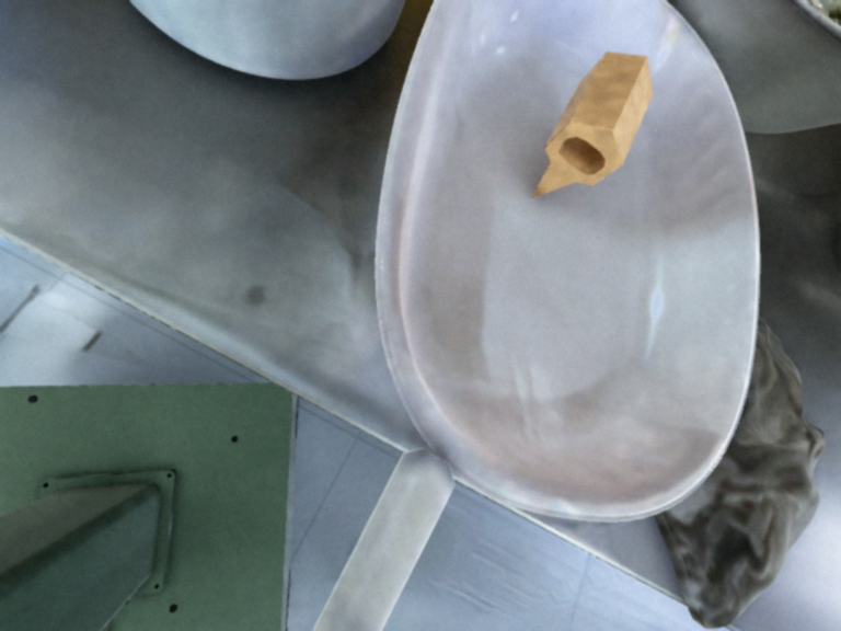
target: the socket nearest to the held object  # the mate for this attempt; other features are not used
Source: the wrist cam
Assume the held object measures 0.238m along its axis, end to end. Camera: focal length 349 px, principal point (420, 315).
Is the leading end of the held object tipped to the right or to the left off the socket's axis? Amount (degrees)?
Right, 1°
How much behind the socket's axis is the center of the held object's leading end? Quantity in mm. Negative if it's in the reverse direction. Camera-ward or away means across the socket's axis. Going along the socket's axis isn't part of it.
-7.8
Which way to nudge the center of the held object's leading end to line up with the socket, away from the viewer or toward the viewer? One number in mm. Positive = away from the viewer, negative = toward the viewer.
+7.8
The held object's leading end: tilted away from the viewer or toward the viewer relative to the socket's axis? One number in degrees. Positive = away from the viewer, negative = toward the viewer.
-2
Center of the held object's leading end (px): (435, 455)
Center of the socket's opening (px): (581, 156)
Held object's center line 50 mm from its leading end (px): (363, 596)
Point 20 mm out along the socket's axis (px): (569, 182)
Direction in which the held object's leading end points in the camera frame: [0.49, -0.82, 0.28]
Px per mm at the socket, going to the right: 1.9
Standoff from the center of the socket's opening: 171.6 mm
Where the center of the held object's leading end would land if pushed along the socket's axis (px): (587, 144)
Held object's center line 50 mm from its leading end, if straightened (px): (365, 600)
